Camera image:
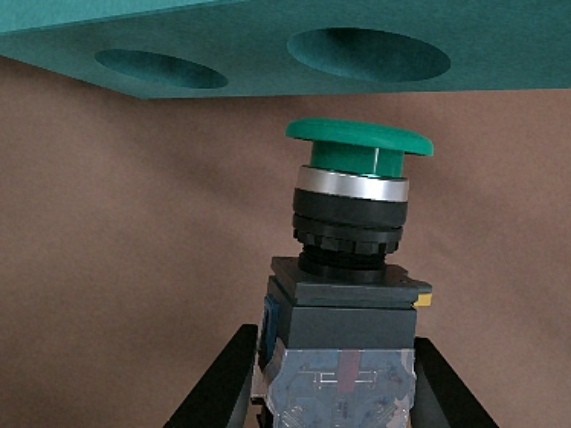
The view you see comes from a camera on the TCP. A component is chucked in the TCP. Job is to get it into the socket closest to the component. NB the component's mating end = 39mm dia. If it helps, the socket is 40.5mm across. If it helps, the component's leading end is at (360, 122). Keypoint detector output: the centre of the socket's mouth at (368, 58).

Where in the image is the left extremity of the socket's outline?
(287, 49)
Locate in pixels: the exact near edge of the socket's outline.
(371, 29)
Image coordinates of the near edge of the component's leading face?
(361, 118)
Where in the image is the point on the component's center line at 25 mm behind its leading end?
(348, 217)
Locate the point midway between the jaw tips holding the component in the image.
(342, 339)
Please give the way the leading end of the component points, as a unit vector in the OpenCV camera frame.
[0.13, -0.99, 0.04]
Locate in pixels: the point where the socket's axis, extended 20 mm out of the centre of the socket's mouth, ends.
(358, 137)
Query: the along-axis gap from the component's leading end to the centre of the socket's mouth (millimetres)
14
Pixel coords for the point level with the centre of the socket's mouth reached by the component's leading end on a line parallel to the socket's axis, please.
(367, 70)
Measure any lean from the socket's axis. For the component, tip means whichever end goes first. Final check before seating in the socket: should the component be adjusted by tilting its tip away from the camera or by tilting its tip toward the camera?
It should be adjusted by tilting its tip 7° away from the camera.
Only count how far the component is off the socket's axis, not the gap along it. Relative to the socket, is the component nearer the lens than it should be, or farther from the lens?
Farther
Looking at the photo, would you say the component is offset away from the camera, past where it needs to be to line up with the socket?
Yes
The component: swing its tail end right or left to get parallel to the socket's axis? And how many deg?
1° right
